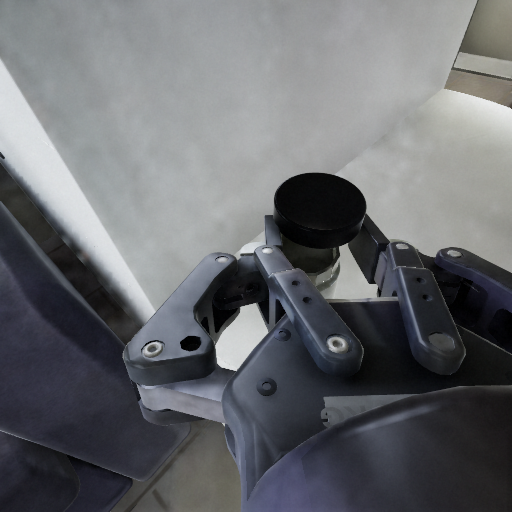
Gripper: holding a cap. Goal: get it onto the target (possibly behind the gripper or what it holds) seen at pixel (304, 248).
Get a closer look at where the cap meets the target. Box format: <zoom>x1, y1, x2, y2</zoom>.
<zoom>230, 150, 380, 300</zoom>
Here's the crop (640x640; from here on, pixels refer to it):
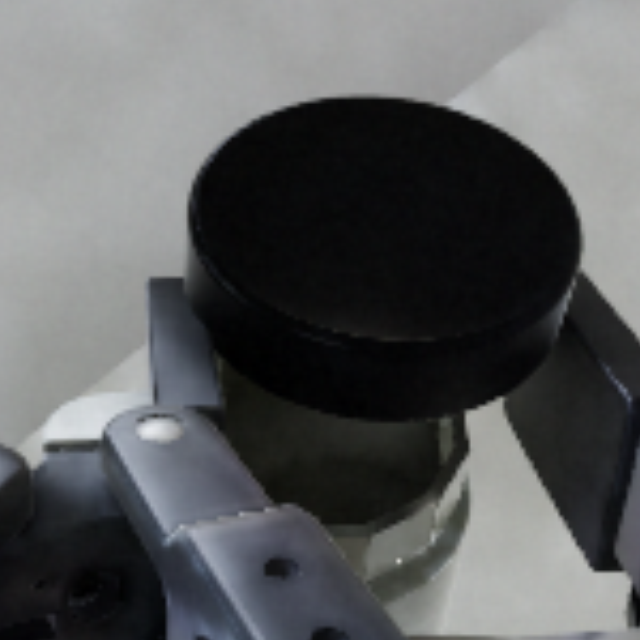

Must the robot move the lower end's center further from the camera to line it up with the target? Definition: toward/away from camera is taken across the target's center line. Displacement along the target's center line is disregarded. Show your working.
Lower end at (370, 284), target at (319, 422)
Gap along the axis ≈ 21.3 mm
Pushed straight on, it lands at (357, 402)
Its miss has a component of 23.1 px further from the camera
Scale that way ≈ 5.55 px/mm
Offset = 23.1 / 5.55 = 4.2 mm
So: No

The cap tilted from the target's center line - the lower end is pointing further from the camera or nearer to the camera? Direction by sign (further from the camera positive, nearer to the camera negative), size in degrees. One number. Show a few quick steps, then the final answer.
If it were straight, the cap would be seen about 48° from end-on
It's seen about 48° from end-on
Its upper end leans 48 - 48 = 0°
So: 0

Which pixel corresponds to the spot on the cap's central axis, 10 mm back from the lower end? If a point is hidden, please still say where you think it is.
(382, 220)

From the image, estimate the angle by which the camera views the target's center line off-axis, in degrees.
42

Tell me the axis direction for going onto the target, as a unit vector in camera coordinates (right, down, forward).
[0.07, 0.65, 0.76]

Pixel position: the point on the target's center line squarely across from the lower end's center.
(329, 305)
